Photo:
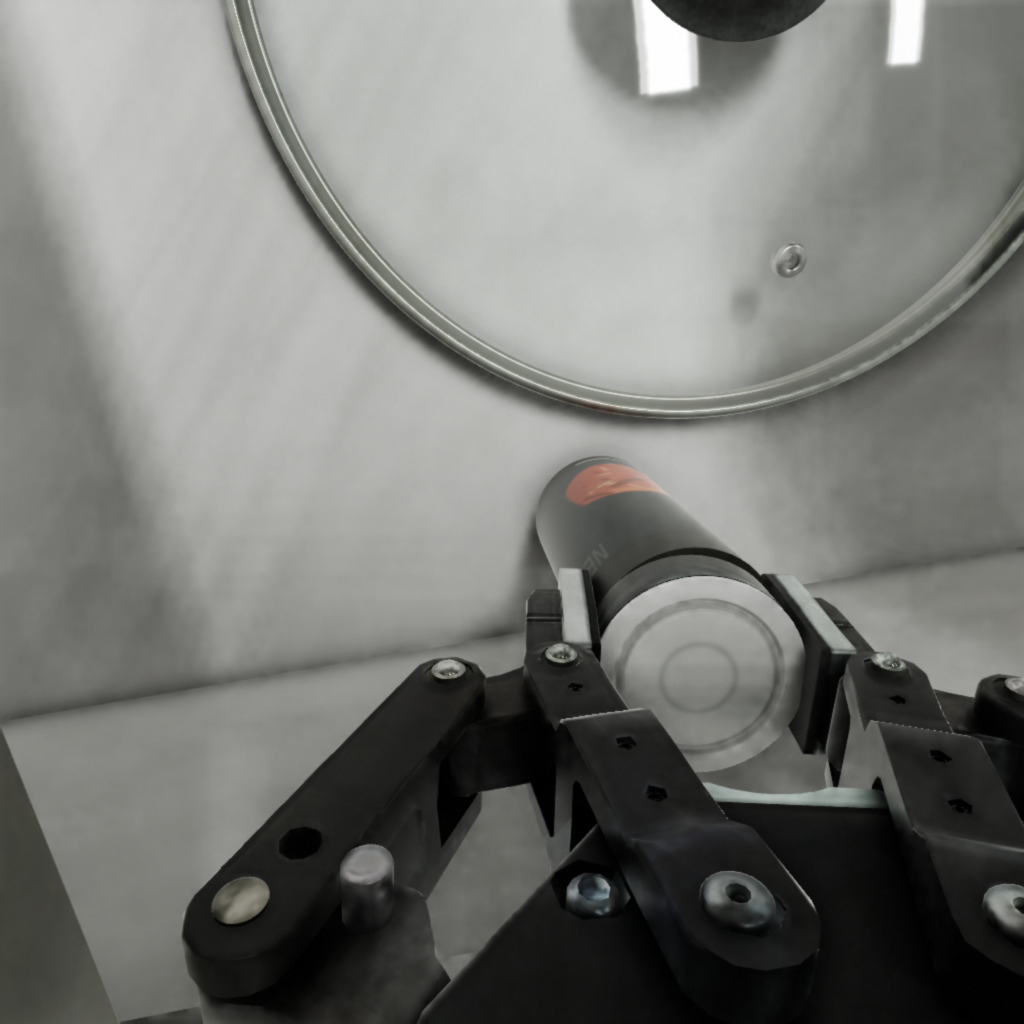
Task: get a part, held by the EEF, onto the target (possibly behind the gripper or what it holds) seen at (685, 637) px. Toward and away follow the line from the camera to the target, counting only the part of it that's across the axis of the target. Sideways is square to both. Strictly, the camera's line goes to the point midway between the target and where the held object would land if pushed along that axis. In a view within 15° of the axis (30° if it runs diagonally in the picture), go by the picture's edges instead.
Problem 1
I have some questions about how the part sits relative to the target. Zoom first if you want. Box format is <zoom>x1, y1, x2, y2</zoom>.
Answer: <zoom>520, 470, 910, 860</zoom>
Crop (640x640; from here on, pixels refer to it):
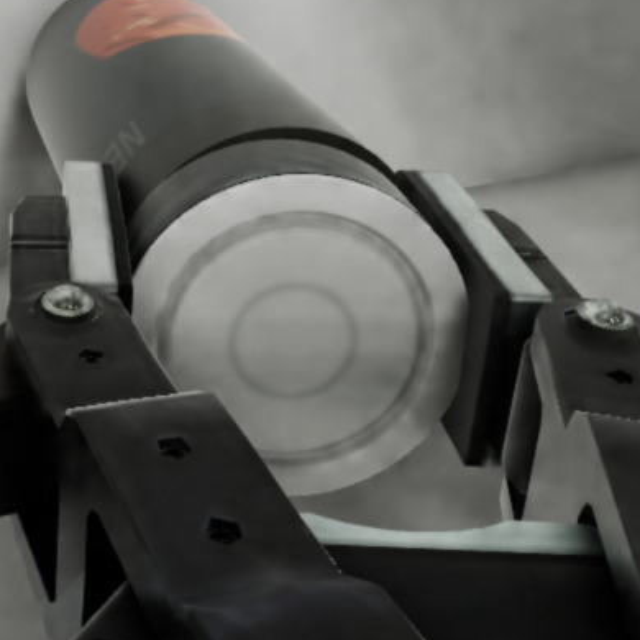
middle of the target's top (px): (272, 275)
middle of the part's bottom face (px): (270, 293)
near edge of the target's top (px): (188, 157)
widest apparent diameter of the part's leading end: 328 px
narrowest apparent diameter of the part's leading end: 294 px
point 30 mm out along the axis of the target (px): (367, 405)
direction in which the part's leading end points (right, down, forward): [0.02, -0.25, 0.97]
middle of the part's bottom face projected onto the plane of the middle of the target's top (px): (259, 277)
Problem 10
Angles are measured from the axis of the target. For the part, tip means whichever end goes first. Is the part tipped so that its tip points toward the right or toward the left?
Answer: Its tip points toward the right.
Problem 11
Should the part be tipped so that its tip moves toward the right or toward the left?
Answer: Its tip should move toward the left.
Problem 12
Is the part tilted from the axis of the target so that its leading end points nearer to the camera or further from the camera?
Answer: further
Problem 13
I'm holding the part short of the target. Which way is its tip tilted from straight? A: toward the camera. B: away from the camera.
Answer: B
